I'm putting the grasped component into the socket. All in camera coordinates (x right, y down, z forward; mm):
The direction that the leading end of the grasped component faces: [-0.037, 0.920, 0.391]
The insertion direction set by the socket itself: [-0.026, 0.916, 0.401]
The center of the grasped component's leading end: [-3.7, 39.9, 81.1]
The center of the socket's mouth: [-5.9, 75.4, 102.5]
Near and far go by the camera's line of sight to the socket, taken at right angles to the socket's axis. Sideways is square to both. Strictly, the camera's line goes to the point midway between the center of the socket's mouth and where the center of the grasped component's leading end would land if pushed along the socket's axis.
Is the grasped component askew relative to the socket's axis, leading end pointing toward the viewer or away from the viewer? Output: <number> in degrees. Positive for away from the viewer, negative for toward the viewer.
-1

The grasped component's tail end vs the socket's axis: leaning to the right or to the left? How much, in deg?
1° right

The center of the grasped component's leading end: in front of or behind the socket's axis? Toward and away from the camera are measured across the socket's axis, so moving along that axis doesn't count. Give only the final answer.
In front

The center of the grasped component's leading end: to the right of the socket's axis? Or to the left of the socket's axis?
Right
